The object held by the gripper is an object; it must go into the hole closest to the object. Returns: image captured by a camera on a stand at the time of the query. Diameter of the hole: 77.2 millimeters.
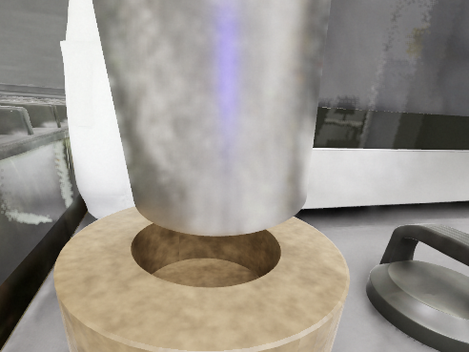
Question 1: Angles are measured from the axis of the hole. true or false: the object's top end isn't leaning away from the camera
true
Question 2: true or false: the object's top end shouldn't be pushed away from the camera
false
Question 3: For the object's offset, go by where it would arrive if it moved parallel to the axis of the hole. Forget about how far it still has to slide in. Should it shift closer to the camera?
No
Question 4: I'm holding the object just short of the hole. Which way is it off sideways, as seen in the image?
Right.
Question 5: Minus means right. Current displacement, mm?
-5 mm
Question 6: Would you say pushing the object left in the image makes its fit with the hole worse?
No
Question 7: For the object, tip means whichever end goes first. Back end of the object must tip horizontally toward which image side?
Right
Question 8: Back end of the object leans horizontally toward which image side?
Left
